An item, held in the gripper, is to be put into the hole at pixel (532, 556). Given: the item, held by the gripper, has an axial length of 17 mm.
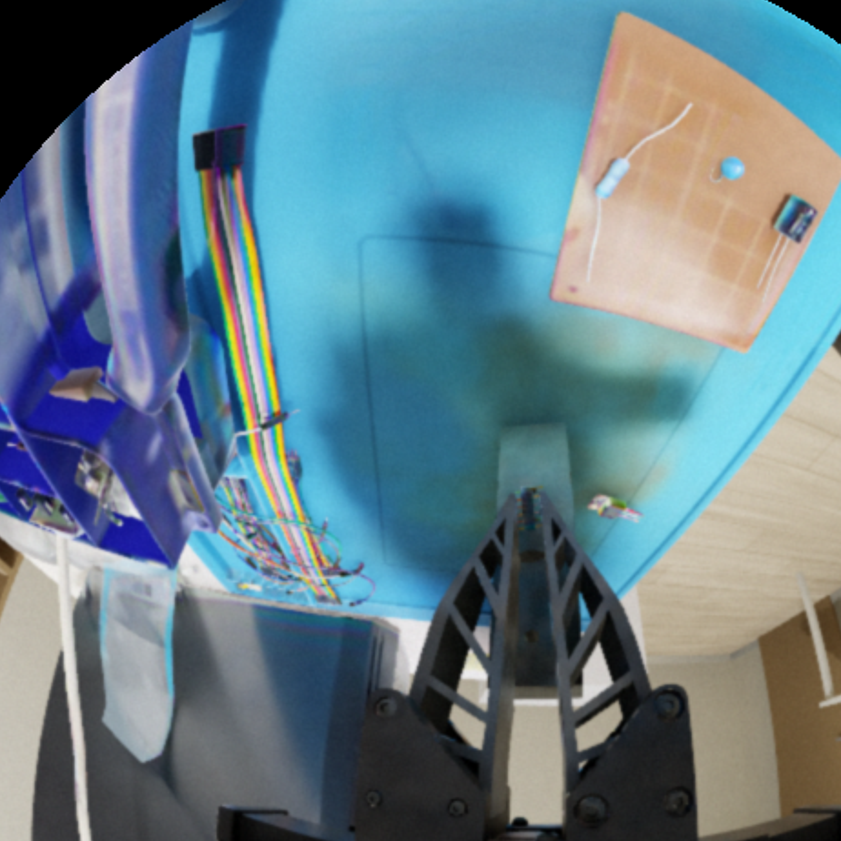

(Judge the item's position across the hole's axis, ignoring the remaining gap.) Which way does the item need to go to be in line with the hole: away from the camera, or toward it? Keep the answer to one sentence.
It needs to go toward the camera.
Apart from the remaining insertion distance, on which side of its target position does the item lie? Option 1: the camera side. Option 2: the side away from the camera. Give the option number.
2
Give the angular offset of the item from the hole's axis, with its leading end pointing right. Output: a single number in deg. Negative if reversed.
-5
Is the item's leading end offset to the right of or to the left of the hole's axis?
right
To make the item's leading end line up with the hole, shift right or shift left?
left
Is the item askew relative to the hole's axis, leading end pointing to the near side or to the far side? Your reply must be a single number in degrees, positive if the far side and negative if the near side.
-7
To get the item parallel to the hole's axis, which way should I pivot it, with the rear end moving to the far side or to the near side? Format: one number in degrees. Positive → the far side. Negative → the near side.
-7
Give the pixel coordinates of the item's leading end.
[531, 529]
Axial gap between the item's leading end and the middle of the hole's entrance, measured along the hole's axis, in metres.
0.0008 m
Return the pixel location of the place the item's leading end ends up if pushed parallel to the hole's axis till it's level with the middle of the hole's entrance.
[532, 530]
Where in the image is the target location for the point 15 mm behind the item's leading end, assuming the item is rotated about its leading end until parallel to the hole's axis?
[525, 499]
